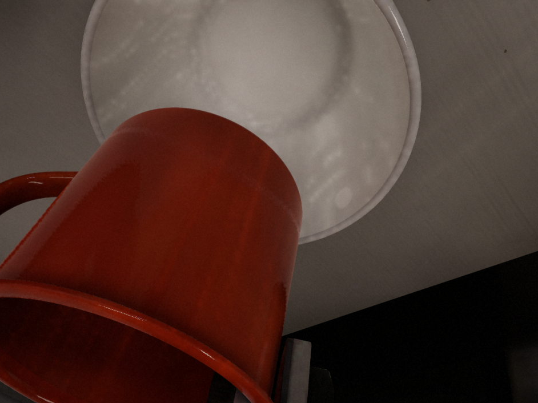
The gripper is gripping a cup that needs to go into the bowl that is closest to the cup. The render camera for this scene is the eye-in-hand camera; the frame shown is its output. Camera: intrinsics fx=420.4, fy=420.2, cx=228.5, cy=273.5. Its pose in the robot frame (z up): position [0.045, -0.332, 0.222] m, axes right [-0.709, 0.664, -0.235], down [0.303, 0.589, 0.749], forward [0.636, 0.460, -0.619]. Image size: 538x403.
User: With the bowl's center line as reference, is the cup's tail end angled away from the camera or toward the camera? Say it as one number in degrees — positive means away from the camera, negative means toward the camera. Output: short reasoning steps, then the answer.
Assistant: If it were straight, the cup would be seen about 44° from end-on
It's seen about 45° from end-on
Its tail end leans 45 - 44 = 1° away from the camera, so its leading end points toward the camera
=> 1

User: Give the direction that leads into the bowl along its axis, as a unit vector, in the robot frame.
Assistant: [0.00, 0.00, -1.00]

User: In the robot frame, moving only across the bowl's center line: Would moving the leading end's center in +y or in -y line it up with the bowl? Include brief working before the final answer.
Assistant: Move right ≈ 3.4 mm, along [-0.46, 0.89, 0.00]
Move away from the camera ≈ -15.9 mm, along [0.89, 0.46, 0.00]
y: 3.4 × 0.89 + -15.9 × 0.46 = -4.3 mm
=> -y

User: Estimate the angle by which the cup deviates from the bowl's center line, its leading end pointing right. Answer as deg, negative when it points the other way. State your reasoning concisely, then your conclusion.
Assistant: Leading end at [200, 200]
50 mm back along its center line: [152, 305]
If it were straight, that would be at [155, 303]
The difference has a component of 1.9 px left
At about 3.26 px/mm, that's 1.9 / 3.26 = 0.6 mm
Its tail end leans asin(0.6 / 50) = 1° that way, so its leading end points right
=> 1

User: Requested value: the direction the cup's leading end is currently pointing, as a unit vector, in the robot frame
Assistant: [-0.03, 0.00, -1.00]

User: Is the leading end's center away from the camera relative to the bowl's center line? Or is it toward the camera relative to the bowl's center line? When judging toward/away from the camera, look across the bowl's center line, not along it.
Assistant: away

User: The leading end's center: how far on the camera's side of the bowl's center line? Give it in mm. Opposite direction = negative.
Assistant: -15.9

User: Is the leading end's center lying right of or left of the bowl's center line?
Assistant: left

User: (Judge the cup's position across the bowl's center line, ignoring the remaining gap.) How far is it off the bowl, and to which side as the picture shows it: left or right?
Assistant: 3.4 mm to the left
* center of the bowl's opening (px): [238, 131]
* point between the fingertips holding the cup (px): [277, 348]
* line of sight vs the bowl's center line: 34°
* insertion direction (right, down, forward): [0.24, -0.75, 0.62]
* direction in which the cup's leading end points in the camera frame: [0.26, -0.76, 0.60]
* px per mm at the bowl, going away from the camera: 2.2

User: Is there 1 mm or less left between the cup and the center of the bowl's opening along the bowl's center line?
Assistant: no
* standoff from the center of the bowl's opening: 27.5 mm
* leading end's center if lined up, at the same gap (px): [221, 173]
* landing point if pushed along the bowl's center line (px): [218, 158]
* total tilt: 2°
